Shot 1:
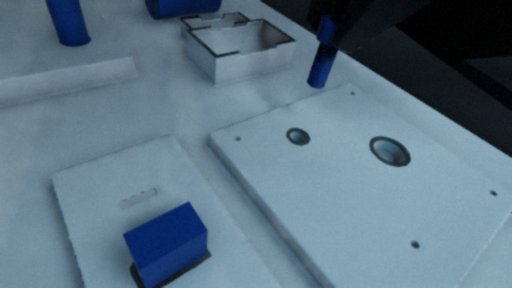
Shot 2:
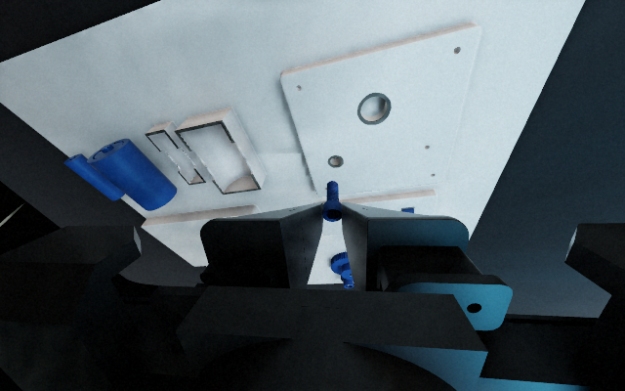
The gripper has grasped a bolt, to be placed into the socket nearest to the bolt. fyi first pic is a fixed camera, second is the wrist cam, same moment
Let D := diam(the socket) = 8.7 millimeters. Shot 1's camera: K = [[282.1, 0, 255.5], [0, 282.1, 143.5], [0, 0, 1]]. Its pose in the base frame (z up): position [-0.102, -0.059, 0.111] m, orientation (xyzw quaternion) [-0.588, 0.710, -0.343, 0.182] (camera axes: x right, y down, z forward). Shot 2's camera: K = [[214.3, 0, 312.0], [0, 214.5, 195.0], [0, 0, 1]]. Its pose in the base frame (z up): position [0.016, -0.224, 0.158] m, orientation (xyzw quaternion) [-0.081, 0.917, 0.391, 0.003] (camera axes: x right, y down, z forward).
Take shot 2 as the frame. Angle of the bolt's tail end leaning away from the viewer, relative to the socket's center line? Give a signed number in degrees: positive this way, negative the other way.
-1

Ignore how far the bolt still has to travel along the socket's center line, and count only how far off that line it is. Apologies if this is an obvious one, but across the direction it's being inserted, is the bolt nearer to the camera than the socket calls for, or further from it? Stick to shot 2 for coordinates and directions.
nearer

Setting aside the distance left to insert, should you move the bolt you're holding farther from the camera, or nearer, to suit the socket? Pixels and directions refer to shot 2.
Farther
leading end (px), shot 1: [315, 84]
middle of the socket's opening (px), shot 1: [298, 136]
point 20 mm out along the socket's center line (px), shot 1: [308, 105]
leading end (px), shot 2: [332, 185]
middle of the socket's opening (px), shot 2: [335, 161]
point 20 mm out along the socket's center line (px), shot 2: [335, 177]
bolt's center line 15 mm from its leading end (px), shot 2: [332, 200]
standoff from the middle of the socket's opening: 30.0 mm
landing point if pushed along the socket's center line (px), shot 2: [332, 159]
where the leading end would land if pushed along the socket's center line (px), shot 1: [298, 132]
